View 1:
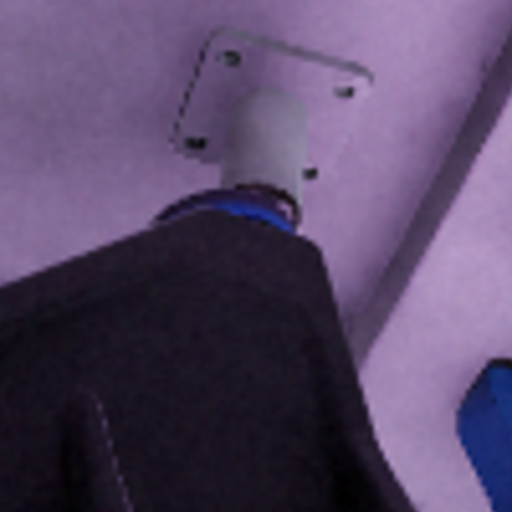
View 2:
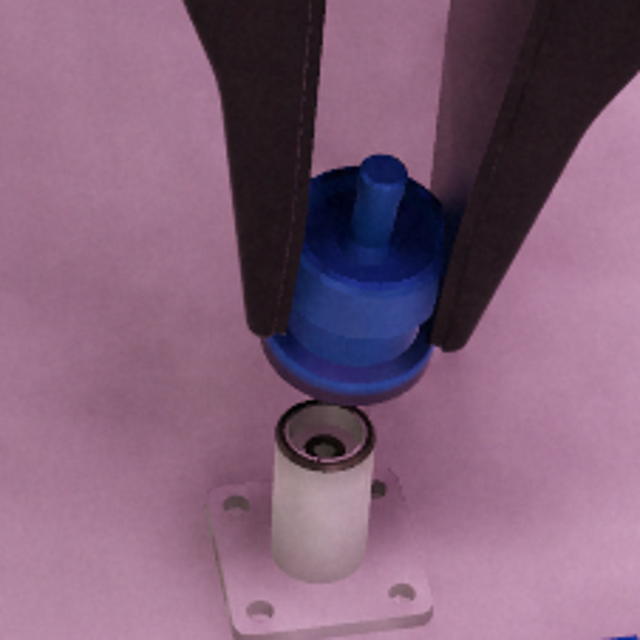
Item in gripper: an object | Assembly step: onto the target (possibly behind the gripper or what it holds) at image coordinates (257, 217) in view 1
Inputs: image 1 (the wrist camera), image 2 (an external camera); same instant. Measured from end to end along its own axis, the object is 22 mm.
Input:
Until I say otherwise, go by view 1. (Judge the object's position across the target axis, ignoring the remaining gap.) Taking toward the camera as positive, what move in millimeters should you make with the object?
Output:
-2.9 mm
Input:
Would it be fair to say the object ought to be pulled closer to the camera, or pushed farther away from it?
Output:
pushed
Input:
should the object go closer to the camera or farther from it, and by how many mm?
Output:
farther from the camera, 2.9 mm
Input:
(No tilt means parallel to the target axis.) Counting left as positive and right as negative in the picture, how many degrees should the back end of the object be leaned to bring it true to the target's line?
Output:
10°
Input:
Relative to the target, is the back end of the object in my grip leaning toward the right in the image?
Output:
Yes
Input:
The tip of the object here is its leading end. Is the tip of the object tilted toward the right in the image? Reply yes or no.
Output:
no
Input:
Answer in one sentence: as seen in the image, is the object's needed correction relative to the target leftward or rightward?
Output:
Its needed correction is rightward.
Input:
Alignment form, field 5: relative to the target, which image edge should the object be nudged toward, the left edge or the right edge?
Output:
Right edge
